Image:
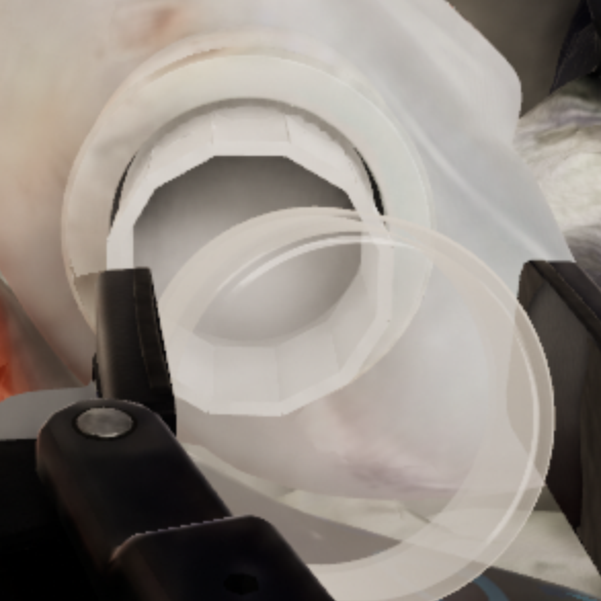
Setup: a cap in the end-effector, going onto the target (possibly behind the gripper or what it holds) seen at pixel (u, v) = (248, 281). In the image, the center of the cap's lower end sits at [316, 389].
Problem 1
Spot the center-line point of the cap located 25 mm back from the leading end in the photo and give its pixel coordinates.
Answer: [358, 416]

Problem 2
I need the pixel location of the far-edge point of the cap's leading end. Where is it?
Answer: [341, 571]

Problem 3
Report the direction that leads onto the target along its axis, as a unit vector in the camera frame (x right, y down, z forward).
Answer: [0.10, -0.21, 0.97]

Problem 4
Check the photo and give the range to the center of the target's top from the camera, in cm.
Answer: 19.1 cm

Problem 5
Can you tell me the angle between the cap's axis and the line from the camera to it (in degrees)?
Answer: 12 degrees

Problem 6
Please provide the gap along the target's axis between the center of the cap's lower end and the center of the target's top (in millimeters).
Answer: 16 mm

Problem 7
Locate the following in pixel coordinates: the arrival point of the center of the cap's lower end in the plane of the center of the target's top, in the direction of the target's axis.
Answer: [310, 347]

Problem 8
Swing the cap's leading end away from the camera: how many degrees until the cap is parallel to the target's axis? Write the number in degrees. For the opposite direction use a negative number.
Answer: -13

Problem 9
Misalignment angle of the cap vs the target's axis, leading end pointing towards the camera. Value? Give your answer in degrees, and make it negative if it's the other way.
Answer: -13

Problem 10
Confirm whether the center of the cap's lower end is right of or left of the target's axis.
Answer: Right

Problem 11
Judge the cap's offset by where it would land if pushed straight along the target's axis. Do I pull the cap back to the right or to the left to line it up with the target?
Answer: left

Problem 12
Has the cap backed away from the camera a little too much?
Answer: Yes

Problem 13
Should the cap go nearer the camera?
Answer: Yes

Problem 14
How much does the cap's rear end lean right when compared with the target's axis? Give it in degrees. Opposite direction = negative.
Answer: 8

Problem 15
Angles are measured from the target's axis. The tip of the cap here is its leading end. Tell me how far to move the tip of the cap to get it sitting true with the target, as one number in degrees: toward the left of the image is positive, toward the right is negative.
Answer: -8°
